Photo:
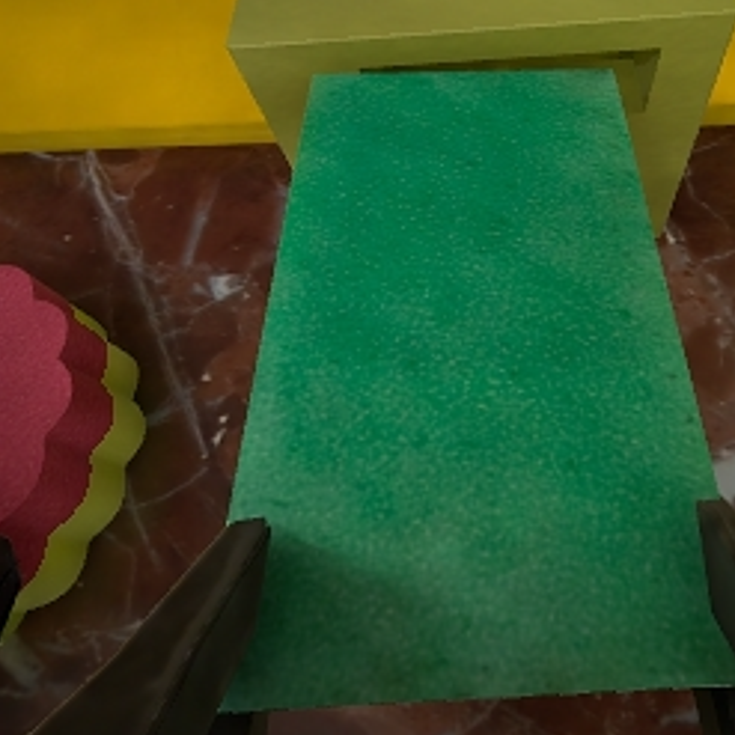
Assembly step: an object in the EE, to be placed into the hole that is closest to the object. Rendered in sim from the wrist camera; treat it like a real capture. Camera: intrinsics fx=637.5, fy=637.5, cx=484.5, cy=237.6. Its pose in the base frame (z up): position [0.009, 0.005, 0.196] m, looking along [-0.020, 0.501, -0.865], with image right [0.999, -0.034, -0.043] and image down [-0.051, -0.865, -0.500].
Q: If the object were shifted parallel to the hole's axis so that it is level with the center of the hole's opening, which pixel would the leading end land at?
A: [464, 94]

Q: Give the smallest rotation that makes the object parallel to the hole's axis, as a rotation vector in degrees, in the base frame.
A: [7, 0, -1]

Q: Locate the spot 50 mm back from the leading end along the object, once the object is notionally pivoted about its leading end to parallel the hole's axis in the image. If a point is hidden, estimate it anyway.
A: [469, 294]

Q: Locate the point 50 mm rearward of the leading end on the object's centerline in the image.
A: [471, 279]

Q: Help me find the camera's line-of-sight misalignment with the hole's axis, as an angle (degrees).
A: 47°

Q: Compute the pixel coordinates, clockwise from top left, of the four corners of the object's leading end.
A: [313, 73], [613, 67], [598, 135], [330, 141]

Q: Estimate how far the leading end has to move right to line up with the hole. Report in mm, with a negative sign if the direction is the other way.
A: 11

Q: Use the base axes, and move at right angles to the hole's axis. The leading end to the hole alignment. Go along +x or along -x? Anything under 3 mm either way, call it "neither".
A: +x

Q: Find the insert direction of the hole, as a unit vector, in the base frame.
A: [0.00, 1.00, 0.00]

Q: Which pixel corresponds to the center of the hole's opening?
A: [510, 92]

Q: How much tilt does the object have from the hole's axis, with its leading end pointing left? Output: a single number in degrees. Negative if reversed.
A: 1

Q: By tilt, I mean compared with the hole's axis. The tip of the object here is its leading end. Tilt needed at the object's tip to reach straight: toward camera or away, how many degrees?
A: Toward, 7°

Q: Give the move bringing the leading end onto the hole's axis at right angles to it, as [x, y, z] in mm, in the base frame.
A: [11.1, 0.0, -0.1]

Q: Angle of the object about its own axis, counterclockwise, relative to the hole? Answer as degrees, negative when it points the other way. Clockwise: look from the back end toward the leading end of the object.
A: -4

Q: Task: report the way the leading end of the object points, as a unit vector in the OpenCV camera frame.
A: [-0.04, -0.80, 0.60]

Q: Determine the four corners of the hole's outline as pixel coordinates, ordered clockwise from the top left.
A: [358, 68], [661, 46], [646, 113], [378, 131]

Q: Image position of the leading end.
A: [464, 106]

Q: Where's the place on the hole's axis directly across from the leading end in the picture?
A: [511, 103]

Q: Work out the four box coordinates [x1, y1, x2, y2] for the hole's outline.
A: [358, 46, 661, 131]
